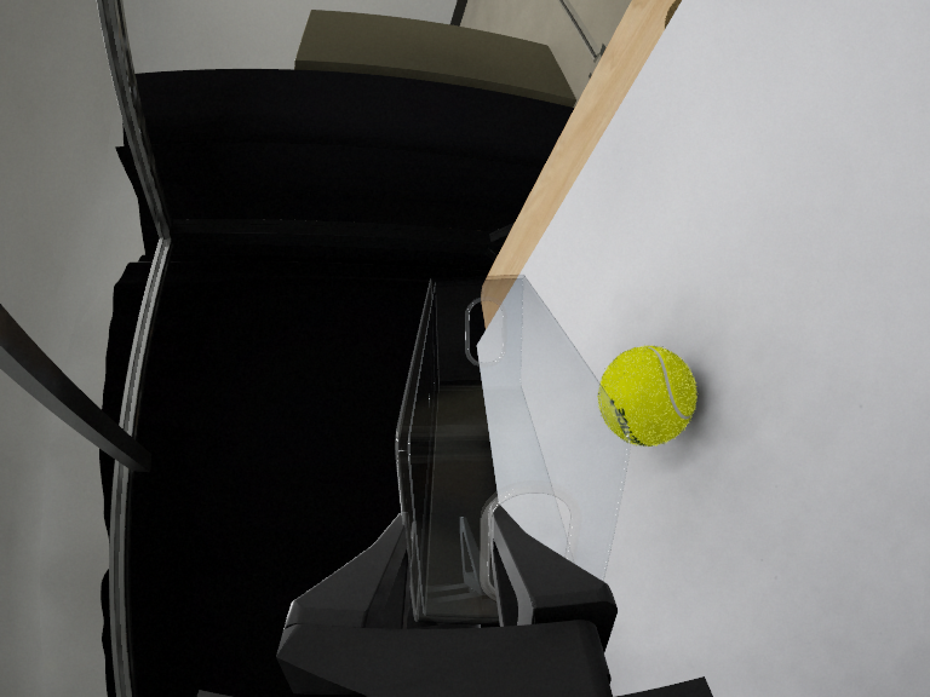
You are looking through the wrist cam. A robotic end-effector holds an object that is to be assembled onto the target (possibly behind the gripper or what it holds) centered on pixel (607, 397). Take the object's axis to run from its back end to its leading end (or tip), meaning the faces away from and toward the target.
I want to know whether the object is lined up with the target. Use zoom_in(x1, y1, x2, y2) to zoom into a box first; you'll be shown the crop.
zoom_in(380, 220, 840, 680)
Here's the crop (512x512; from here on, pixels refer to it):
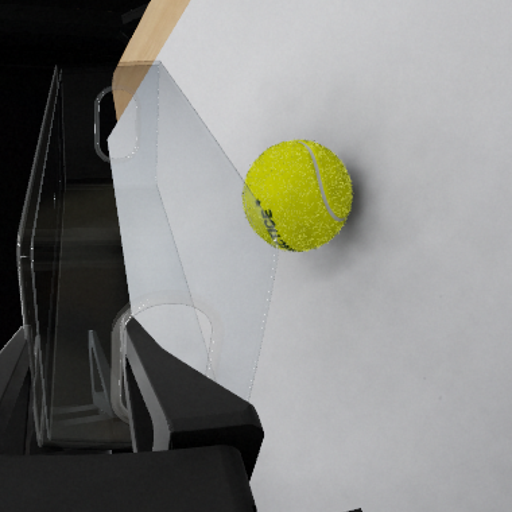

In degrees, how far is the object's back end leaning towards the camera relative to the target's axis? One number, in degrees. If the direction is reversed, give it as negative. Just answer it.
-16

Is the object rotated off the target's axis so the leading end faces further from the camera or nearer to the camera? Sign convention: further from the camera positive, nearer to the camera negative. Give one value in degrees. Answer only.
-16

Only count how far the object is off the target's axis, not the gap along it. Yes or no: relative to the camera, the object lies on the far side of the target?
No

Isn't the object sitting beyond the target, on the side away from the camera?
No

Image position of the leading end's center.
(189, 197)

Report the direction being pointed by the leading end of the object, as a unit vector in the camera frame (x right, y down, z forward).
[1.00, -0.02, 0.02]

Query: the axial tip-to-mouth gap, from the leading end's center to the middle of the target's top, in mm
42.2 mm

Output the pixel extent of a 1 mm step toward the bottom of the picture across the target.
1.8

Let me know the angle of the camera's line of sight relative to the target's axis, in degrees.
57 degrees

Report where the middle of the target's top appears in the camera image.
(252, 197)

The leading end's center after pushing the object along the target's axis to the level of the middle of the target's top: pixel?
(256, 195)

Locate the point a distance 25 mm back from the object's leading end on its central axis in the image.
(142, 199)

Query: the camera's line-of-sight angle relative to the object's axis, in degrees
79 degrees
